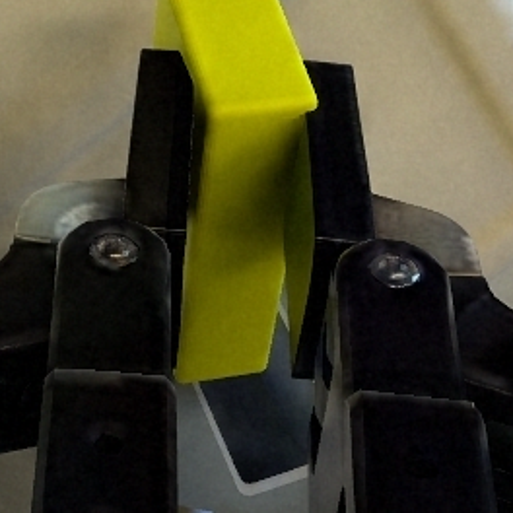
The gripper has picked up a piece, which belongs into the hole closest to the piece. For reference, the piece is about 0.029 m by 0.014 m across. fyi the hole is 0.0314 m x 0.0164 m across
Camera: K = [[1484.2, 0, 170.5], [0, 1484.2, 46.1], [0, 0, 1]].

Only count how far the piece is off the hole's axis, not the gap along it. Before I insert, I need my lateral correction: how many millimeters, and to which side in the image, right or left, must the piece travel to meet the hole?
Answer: 10 mm, right

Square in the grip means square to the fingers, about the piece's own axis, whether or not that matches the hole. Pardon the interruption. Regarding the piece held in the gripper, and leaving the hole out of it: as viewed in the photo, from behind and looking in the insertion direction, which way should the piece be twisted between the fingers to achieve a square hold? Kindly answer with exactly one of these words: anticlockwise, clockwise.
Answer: clockwise

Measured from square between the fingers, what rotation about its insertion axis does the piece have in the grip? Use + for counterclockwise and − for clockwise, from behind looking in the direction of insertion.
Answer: 15°

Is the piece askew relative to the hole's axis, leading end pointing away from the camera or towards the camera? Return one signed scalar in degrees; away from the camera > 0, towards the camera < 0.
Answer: -4

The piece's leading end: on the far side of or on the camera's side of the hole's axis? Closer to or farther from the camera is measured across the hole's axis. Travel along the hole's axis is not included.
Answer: Far side

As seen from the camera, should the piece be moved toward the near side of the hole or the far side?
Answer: near

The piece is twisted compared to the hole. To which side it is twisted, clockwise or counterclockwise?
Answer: Clockwise

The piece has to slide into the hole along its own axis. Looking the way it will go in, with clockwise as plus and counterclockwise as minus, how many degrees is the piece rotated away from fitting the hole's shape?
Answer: +9°
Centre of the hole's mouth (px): (253,376)
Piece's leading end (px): (199,301)
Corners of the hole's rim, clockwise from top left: (165,306), (262,278), (347,451), (243,486)
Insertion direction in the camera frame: [-0.05, 0.67, 0.74]
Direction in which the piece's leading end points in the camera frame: [-0.07, 0.72, 0.69]
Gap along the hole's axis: 2 mm
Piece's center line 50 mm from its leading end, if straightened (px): (225,88)
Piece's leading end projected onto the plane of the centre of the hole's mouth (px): (198,309)
